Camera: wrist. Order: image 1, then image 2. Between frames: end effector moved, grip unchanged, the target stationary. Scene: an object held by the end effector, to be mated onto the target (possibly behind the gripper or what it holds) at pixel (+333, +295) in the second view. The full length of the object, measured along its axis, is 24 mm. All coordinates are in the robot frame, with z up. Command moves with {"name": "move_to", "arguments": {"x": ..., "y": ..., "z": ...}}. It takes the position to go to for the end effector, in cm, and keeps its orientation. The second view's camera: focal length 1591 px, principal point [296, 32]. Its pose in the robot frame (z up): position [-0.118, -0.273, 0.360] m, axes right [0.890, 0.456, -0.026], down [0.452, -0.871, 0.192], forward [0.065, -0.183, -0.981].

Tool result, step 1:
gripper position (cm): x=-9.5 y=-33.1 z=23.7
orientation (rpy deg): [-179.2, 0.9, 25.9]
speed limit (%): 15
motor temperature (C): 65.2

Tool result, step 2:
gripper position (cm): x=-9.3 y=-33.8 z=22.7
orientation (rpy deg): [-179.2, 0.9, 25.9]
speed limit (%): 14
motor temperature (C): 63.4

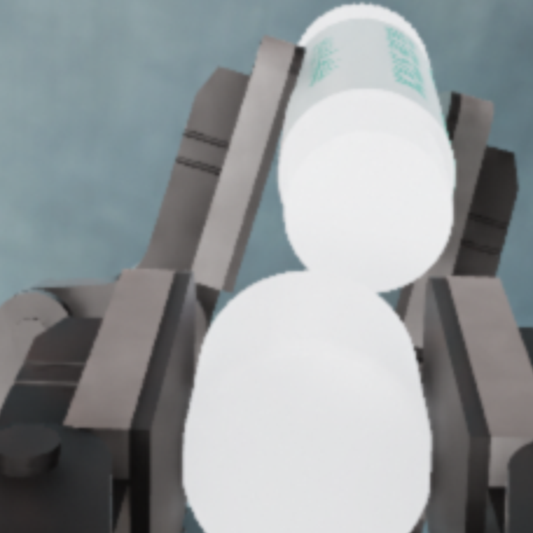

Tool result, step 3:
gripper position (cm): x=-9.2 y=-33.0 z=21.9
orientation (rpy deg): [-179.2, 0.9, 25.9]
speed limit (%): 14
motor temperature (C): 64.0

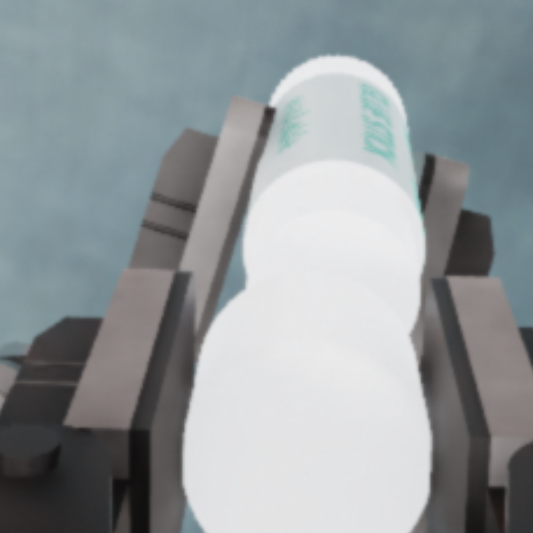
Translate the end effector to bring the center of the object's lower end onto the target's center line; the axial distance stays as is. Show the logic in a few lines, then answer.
Now at x=-9.2 y=-33.0 z=21.9
Move by x=0.1 y=0.5 z=0.0
x: -9.2 + 0.1 = -9.1
y: -33.0 + 0.5 = -32.5
z: 21.9 + 0.0 = 21.9
Answer: {"name": "move_to", "arguments": {"x": -9.1, "y": -32.5, "z": 21.9}}

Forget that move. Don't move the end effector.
{"name": "move_to", "arguments": {"x": -9.2, "y": -33.0, "z": 21.9}}

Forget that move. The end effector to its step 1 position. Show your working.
Now at x=-9.2 y=-33.0 z=21.9
Move by x=-0.3 y=-0.1 z=1.8
x: -9.2 - 0.3 = -9.5
y: -33.0 - 0.1 = -33.1
z: 21.9 + 1.8 = 23.7
Answer: {"name": "move_to", "arguments": {"x": -9.5, "y": -33.1, "z": 23.7}}

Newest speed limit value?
14%
